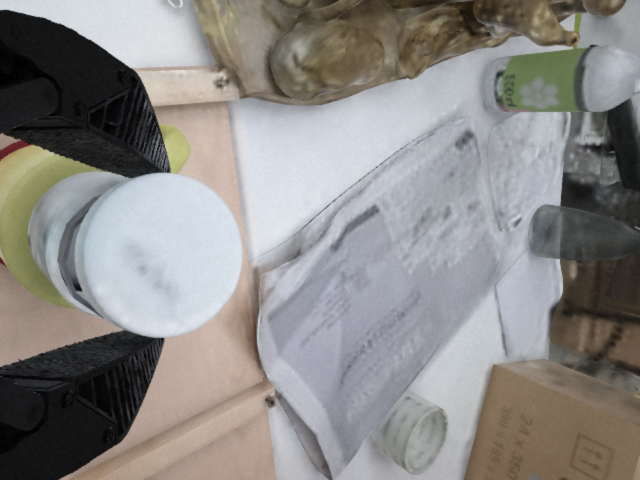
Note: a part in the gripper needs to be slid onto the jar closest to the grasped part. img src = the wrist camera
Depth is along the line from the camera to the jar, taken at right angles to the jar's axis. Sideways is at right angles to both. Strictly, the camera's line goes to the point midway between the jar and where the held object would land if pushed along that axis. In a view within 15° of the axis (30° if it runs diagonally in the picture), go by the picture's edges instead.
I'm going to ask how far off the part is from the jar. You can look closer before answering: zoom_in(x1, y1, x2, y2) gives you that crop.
zoom_in(0, 110, 280, 390)
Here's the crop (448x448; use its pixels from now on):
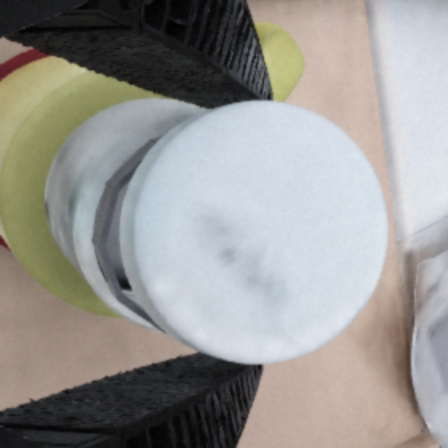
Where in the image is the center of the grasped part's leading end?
[257, 231]
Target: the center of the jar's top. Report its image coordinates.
[219, 234]
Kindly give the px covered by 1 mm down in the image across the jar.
4.2
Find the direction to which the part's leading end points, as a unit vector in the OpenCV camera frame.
[-0.67, 0.01, 0.74]
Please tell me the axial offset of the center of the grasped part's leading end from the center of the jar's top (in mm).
14.3
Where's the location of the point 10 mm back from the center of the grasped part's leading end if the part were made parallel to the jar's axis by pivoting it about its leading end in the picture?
[275, 241]
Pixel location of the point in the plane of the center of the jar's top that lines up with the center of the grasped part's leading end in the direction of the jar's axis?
[235, 218]
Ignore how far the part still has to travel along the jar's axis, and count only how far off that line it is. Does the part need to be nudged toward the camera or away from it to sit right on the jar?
Toward it
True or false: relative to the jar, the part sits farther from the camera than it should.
True
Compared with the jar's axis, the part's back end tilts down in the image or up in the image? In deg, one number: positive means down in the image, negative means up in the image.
-11
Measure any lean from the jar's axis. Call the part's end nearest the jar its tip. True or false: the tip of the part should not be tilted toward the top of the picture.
False
